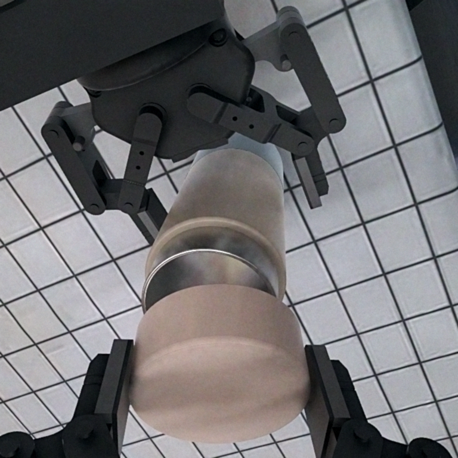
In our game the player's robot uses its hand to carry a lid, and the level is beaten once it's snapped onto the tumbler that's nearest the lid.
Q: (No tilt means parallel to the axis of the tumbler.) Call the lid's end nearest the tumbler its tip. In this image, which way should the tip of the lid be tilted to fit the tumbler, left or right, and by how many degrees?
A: Right, 9 degrees
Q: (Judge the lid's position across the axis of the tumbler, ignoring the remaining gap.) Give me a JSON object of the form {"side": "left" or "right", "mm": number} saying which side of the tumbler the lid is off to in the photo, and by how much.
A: {"side": "right", "mm": 6.3}
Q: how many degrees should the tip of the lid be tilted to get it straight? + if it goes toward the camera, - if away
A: -11°
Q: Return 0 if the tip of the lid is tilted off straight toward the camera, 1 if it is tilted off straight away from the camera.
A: 0
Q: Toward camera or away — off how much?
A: 4.0 mm away from the camera.
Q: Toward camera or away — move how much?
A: 4.0 mm toward the camera.
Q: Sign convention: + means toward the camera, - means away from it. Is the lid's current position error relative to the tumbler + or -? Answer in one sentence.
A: The error is -.
